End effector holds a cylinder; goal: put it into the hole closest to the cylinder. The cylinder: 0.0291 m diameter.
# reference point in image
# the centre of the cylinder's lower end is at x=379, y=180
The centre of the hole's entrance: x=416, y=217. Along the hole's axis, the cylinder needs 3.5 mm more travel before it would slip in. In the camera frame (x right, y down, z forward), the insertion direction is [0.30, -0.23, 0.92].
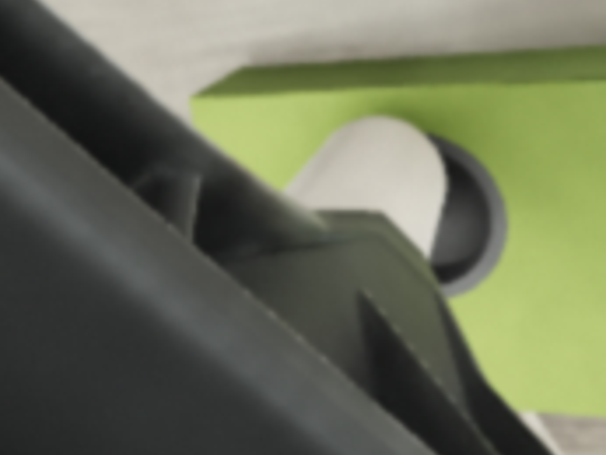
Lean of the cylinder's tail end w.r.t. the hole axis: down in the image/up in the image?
up
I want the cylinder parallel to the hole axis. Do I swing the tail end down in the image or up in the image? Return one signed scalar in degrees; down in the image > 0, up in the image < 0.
+4.7
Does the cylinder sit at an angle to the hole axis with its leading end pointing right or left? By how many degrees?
left, 6.5°
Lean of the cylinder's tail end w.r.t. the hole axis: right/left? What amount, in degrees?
right, 6.5°
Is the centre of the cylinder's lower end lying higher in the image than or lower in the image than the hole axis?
higher
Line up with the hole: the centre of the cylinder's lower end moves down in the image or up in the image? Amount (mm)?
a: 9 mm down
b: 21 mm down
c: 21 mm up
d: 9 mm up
a
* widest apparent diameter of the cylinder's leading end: 133 px
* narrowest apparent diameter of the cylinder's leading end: 125 px
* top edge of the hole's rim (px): x=417, y=146
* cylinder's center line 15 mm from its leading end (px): x=368, y=201
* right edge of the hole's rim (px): x=491, y=227
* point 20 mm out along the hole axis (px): x=393, y=256
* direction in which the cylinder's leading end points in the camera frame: [0.19, -0.16, 0.97]
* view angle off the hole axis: 27.0°
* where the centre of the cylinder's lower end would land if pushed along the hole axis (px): x=383, y=175
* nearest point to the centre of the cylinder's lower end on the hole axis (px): x=412, y=224
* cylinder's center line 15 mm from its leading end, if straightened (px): x=359, y=206
